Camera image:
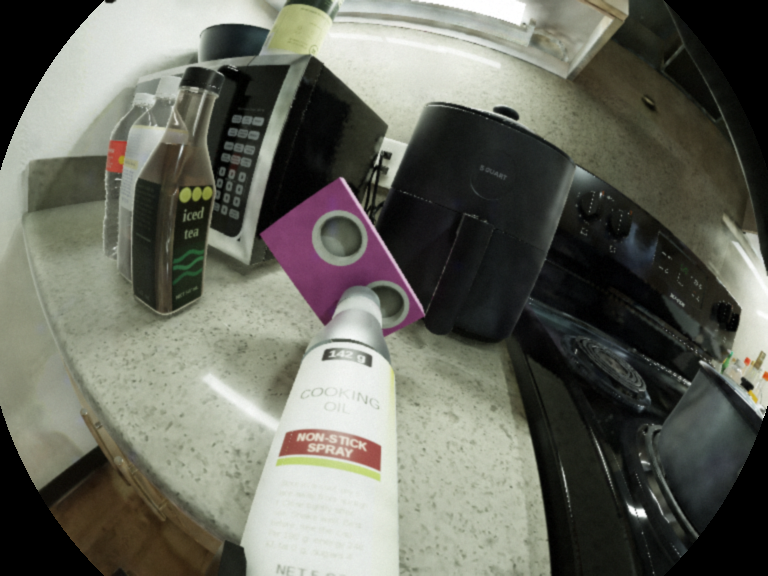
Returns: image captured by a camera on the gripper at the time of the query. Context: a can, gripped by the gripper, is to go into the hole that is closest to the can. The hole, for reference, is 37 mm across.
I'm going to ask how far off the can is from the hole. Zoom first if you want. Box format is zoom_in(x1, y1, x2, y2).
zoom_in(270, 240, 440, 410)
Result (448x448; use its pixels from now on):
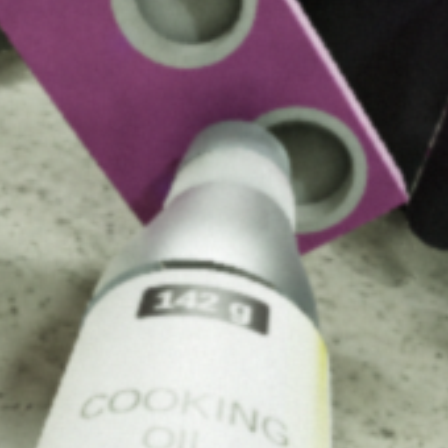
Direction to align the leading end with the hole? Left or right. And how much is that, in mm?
right, 19.4 mm
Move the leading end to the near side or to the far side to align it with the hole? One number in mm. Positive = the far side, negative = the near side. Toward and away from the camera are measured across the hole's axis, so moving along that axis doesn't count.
3.3
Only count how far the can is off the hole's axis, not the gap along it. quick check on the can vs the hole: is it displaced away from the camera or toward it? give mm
toward the camera, 3.3 mm
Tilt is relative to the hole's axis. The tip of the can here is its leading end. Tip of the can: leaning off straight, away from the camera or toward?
Toward
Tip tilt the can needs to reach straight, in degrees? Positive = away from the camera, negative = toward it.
+3°
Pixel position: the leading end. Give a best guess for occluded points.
(237, 167)
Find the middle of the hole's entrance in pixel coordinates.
(298, 172)
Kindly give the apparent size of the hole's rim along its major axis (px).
112 px
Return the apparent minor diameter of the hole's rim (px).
102 px
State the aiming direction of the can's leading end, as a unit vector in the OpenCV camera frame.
[0.01, -0.42, 0.91]
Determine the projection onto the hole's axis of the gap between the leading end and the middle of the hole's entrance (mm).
8.0 mm
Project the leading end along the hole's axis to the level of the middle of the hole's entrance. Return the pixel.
(239, 156)
